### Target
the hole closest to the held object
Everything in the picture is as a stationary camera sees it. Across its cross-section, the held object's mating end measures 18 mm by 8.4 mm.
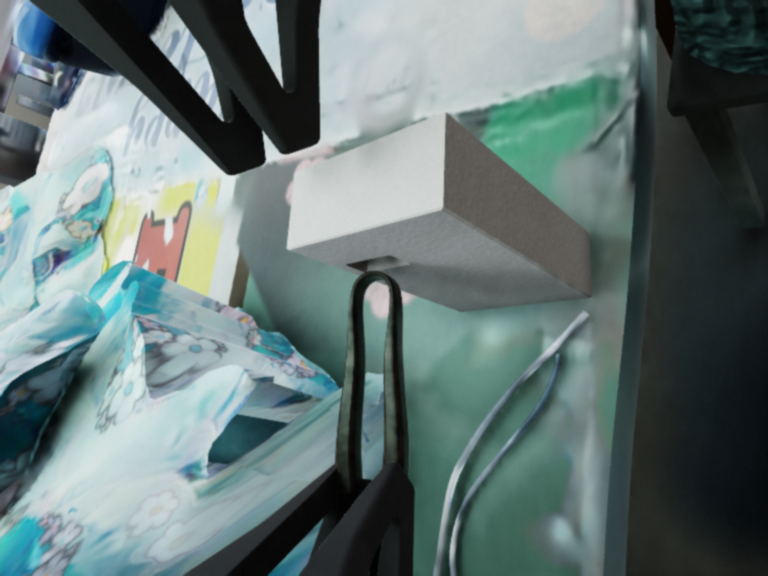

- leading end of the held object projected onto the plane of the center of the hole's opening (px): (377, 264)
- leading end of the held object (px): (376, 272)
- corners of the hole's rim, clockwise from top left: (344, 264), (390, 254), (411, 264), (366, 272)
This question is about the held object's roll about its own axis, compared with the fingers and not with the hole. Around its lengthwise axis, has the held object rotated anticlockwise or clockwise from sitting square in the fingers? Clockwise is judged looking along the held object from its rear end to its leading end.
clockwise
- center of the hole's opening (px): (377, 264)
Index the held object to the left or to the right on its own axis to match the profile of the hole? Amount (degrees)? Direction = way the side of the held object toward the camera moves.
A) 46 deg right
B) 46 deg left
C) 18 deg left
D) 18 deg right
C
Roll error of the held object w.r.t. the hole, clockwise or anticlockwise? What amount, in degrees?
clockwise, 18 deg
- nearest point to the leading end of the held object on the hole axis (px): (376, 272)
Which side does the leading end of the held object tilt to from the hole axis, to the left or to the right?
left
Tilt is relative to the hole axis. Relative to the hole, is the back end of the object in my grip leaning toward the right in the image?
Yes
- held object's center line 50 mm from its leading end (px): (373, 419)
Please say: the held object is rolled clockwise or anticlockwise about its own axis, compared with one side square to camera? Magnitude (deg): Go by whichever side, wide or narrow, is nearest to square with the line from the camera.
anticlockwise, 24 deg
